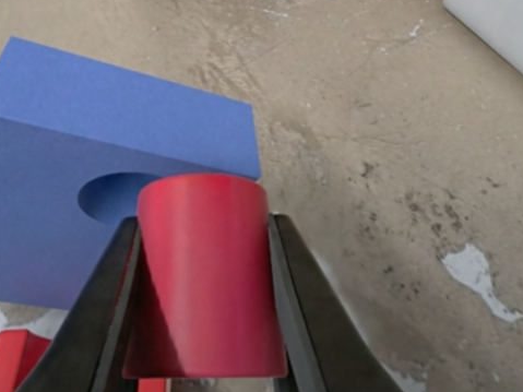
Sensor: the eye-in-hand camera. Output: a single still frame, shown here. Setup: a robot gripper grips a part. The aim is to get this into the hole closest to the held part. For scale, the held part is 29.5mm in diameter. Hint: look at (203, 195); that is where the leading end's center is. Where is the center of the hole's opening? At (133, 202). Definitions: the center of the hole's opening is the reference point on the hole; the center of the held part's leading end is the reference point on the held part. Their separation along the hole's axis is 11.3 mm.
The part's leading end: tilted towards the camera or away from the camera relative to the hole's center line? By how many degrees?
11° towards

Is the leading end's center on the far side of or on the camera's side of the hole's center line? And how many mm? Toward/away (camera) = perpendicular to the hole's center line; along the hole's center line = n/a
26.6 mm to the camera's side

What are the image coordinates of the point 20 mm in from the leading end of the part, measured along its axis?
(204, 305)

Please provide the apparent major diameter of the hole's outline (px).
112

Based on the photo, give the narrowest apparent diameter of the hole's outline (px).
56

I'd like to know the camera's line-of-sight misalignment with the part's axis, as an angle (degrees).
73

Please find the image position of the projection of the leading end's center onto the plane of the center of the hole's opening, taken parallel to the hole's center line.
(202, 150)

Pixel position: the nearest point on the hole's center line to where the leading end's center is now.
(128, 246)

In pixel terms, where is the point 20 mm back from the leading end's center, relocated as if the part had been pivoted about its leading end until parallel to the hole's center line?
(205, 300)
